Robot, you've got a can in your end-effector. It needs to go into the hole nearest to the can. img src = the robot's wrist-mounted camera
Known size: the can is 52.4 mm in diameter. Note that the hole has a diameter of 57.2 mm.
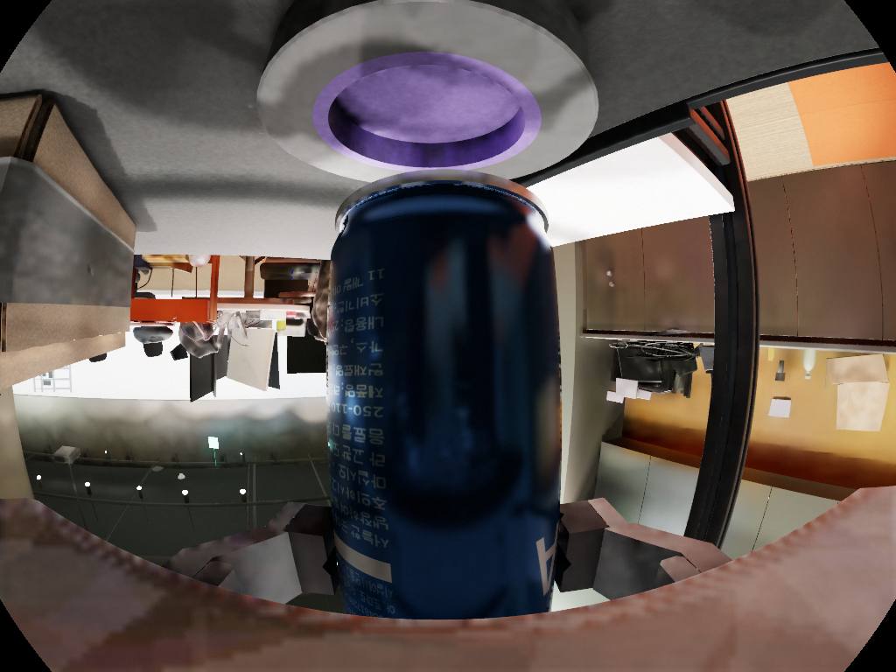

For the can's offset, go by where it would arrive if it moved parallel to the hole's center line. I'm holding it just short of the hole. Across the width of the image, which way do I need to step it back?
To the left.
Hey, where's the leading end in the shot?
(441,225)
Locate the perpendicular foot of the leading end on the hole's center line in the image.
(422,233)
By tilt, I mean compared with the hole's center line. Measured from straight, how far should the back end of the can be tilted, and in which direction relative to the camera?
8.1°, away from the camera
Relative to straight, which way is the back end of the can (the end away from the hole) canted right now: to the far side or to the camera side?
Camera side
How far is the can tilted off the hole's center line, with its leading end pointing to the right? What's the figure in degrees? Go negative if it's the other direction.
-1.3
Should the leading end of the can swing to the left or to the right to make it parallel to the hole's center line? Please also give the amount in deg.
1.3° right
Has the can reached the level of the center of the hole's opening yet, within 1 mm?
no
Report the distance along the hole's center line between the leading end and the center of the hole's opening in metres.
0.0334 m
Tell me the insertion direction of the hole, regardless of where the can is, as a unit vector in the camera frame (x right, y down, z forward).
[0.02, -1.00, -0.02]
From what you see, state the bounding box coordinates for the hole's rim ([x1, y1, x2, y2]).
[328, 64, 525, 167]
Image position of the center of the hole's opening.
(426,127)
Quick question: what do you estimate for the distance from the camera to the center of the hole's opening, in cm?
11.1 cm
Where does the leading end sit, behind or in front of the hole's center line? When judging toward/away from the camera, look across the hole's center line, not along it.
in front
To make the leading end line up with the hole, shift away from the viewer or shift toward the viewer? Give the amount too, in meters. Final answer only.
0.0078 m away
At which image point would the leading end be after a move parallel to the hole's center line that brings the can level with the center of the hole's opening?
(444,113)
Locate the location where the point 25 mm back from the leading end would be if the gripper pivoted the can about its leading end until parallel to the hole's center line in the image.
(440,326)
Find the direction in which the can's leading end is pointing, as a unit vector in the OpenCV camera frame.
[-0.01, -0.99, 0.12]
